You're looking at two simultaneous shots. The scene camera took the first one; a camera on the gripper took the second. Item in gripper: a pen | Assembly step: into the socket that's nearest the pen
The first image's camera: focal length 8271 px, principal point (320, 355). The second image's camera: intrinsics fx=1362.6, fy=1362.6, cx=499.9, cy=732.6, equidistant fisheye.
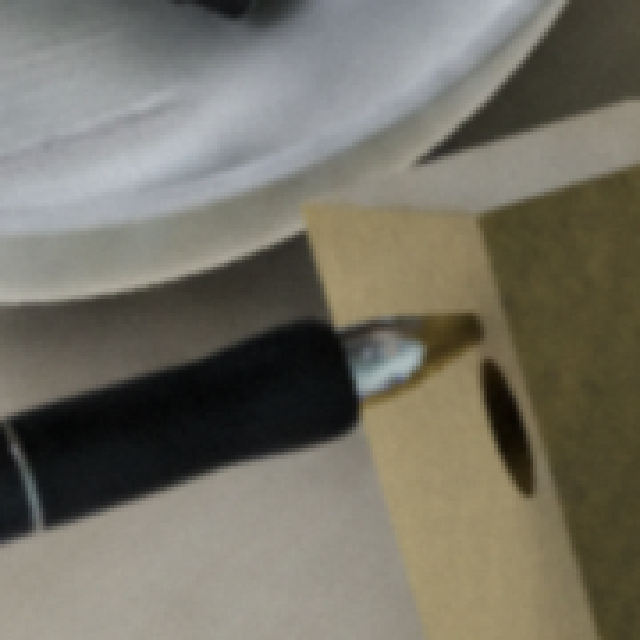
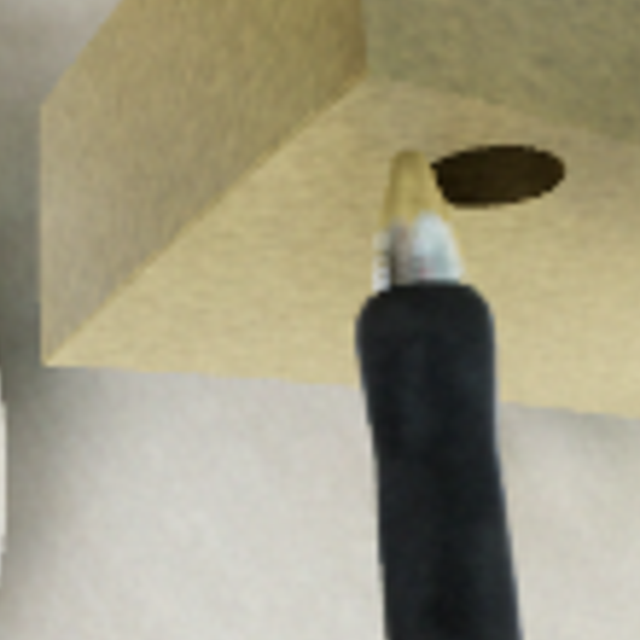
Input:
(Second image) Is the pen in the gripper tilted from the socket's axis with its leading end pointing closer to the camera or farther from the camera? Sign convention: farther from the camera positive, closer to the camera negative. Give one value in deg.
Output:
-1

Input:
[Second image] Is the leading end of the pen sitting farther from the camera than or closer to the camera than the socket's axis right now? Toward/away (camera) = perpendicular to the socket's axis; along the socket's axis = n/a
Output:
Closer

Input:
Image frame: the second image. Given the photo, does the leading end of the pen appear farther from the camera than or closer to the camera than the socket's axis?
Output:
Closer

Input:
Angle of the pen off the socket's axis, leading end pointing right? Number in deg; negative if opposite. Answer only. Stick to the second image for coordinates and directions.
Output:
0

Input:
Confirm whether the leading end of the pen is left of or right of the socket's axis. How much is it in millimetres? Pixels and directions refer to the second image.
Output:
Left, 7.2 mm

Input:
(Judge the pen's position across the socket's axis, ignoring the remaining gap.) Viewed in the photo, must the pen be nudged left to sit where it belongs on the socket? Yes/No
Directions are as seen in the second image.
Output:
No

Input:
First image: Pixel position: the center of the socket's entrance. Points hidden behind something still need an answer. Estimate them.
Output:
(507, 427)

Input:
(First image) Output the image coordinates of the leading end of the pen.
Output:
(479, 326)

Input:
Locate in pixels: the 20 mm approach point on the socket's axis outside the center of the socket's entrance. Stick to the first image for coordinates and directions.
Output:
(311, 490)

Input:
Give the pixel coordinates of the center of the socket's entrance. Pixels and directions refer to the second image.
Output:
(491, 178)

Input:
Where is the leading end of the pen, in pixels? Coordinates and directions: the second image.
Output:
(408, 155)

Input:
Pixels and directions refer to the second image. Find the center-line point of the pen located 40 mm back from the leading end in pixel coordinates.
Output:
(450, 598)

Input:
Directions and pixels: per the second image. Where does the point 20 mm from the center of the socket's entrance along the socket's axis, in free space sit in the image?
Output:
(513, 378)

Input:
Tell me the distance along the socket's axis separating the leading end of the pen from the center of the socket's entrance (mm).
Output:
0.2 mm

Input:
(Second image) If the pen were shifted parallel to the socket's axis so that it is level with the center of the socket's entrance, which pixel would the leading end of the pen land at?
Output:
(408, 153)

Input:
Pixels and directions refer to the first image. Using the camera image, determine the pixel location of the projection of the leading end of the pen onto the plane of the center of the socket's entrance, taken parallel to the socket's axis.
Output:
(481, 326)

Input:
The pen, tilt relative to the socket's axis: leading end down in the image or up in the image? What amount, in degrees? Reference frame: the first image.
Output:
Up, 1°
